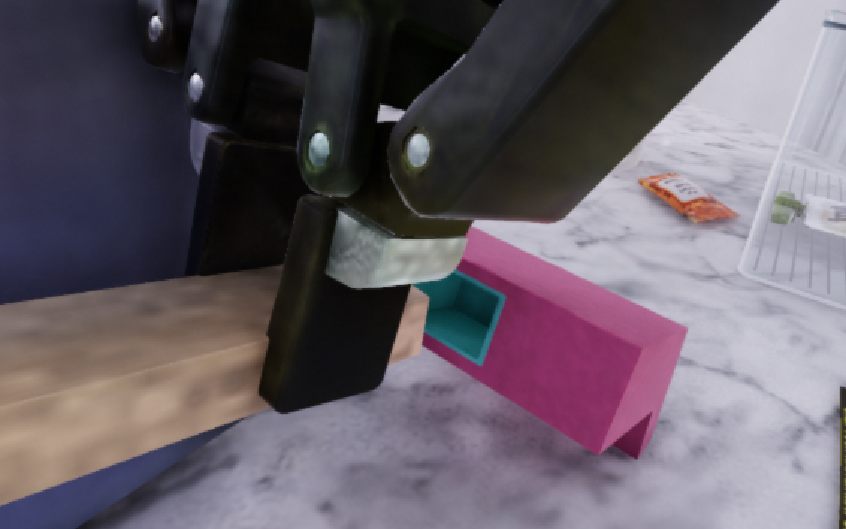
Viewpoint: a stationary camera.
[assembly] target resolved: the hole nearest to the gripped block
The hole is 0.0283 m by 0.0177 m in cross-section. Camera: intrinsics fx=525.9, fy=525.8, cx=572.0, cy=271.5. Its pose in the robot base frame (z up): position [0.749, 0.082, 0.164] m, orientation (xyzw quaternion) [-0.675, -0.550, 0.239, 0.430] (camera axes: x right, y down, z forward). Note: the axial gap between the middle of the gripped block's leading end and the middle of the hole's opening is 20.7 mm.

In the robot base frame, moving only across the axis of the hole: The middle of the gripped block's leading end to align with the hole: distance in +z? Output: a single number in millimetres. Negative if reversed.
-2

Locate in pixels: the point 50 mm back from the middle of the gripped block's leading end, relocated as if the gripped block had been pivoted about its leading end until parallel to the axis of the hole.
(128, 322)

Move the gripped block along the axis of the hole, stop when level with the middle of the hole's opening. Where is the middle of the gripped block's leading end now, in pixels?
(448, 296)

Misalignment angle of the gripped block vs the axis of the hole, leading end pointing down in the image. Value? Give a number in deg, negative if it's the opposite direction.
-7.9

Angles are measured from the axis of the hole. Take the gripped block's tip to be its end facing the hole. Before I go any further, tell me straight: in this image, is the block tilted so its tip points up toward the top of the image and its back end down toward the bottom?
Yes

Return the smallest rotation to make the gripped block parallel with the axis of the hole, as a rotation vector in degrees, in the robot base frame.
[-10, -6, 4]

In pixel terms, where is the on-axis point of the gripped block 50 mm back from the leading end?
(112, 369)

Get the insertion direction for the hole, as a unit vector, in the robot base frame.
[-0.60, 0.70, -0.39]

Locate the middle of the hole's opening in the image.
(447, 305)

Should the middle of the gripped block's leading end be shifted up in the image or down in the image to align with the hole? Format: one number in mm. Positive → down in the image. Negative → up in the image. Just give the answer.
3

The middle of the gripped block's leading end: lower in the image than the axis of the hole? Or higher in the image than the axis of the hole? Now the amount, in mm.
higher, 3 mm

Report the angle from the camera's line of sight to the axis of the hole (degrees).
39.7°

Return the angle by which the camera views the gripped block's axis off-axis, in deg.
55.3°

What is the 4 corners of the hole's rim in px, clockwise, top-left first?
(419, 254), (499, 297), (477, 360), (401, 313)

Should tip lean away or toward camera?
away

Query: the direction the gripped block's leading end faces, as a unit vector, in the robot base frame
[-0.57, 0.80, -0.19]

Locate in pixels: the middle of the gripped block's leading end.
(389, 301)

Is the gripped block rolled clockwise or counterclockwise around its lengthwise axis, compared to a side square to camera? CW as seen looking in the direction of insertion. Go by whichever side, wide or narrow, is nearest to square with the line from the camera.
clockwise

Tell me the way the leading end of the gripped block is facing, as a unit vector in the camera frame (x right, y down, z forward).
[0.56, -0.16, 0.81]
